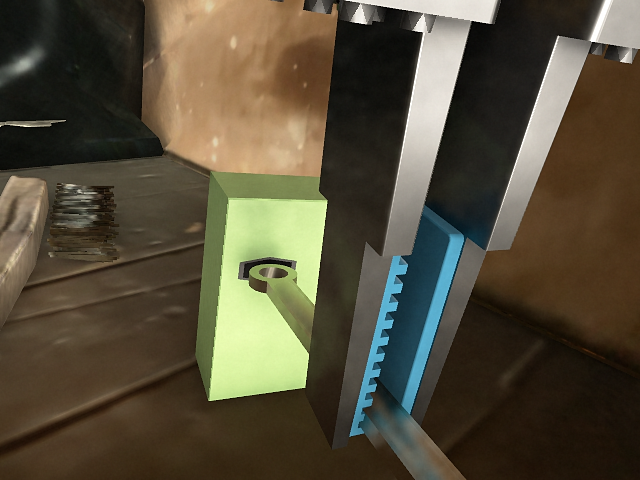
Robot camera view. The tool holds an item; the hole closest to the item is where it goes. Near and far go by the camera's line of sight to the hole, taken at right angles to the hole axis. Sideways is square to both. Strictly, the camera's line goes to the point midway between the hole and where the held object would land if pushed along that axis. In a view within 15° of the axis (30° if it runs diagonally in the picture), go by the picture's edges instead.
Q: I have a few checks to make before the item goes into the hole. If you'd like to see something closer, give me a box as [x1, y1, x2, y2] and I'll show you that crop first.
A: [150, 190, 330, 370]
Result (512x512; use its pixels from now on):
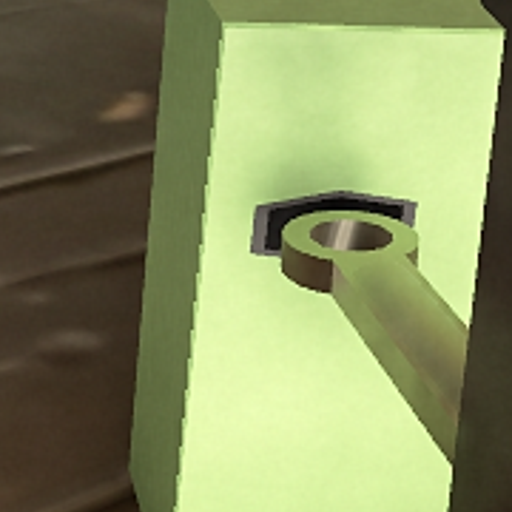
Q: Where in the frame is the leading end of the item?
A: (330, 226)
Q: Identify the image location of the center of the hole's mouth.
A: (335, 227)
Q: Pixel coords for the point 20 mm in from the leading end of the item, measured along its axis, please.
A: (380, 290)
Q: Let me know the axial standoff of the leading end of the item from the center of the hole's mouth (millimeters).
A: 10.3
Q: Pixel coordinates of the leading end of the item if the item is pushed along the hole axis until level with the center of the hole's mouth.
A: (308, 191)
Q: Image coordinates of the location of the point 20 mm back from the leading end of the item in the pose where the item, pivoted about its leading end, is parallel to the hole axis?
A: (380, 305)
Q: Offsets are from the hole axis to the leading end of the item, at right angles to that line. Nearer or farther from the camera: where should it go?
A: farther
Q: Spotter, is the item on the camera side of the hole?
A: Yes
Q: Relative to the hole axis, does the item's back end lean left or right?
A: right
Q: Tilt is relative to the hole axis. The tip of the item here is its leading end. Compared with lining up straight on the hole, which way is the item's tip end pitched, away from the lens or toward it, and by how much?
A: Away from the lens, 4.9°
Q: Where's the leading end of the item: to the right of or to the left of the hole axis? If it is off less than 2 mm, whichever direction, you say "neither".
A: neither
